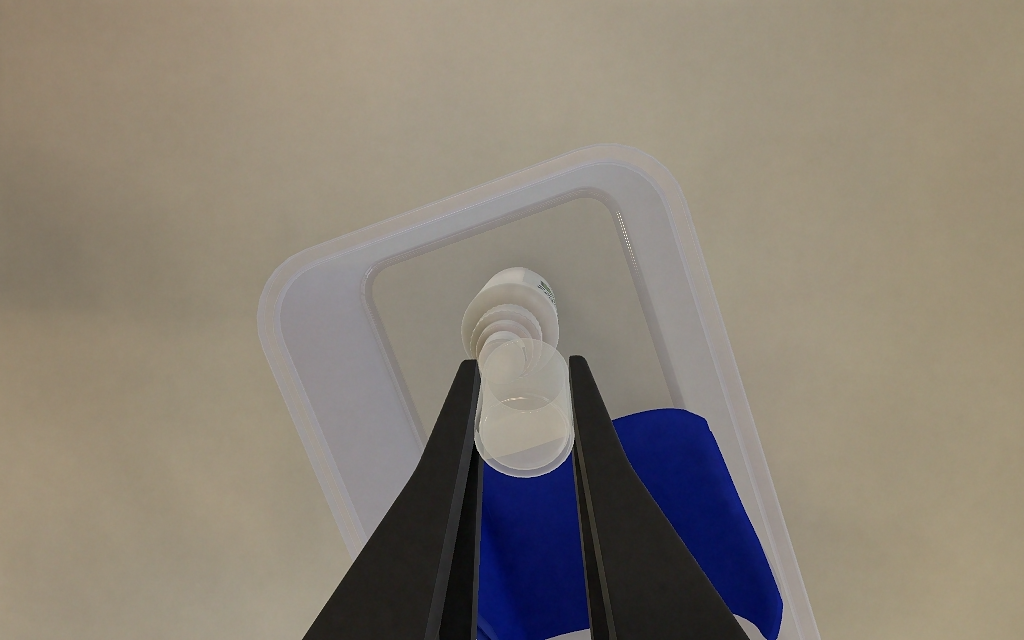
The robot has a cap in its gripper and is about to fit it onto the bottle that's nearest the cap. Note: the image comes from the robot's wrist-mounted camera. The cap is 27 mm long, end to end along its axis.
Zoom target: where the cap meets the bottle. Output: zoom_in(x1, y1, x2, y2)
zoom_in(430, 290, 600, 460)
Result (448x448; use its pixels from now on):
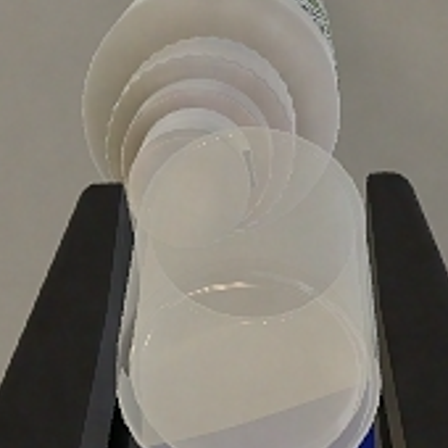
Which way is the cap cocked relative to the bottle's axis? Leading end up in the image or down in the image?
up
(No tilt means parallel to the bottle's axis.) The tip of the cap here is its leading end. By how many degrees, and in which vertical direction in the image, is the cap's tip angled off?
14° up
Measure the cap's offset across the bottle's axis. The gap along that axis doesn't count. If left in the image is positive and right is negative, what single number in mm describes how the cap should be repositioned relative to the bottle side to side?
+7.7 mm
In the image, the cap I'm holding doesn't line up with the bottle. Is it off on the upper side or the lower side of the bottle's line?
upper
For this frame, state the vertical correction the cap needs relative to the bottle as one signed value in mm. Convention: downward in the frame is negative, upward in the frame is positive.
-2.5 mm
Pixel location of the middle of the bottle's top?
(188, 191)
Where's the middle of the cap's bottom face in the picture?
(251, 227)
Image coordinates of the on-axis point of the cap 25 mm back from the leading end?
(248, 378)
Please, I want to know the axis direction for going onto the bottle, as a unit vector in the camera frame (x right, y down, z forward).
[0.05, -0.17, 0.98]
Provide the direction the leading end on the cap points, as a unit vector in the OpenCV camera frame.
[0.03, -0.40, 0.92]
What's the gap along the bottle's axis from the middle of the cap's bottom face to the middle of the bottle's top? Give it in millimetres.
Hard to tell when looking along the axis: roughly 20 to 39 mm. A look from the side would help.
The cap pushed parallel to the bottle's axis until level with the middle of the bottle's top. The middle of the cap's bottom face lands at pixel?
(258, 169)
